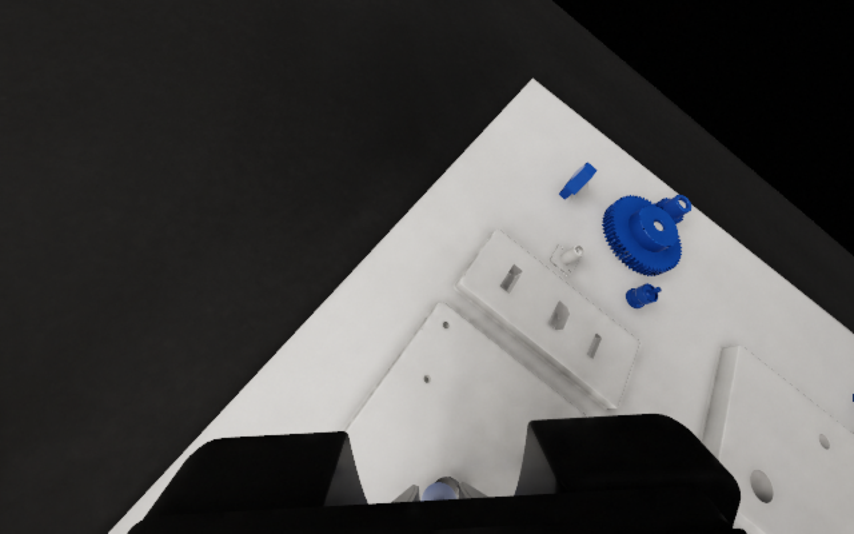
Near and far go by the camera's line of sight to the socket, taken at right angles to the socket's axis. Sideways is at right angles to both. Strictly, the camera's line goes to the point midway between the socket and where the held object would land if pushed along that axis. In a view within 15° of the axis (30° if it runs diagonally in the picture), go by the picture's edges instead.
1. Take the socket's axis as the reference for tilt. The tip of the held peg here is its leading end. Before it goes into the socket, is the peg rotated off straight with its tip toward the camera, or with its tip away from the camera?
It's rotated with its tip away from the camera.
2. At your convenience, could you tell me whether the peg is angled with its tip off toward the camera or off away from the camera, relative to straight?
Away
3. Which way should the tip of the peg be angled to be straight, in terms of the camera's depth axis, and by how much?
Toward the camera, 15.5°
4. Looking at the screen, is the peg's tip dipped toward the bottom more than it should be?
No
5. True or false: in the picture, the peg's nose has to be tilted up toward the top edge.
False
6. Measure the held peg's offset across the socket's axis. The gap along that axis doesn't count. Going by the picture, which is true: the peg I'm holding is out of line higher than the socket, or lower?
lower
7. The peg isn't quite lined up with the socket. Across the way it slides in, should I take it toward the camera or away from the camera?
away
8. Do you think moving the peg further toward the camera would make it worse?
Yes
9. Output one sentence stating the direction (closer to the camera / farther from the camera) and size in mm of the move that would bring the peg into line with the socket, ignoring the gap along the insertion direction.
Move it 4.5 mm farther from the camera.
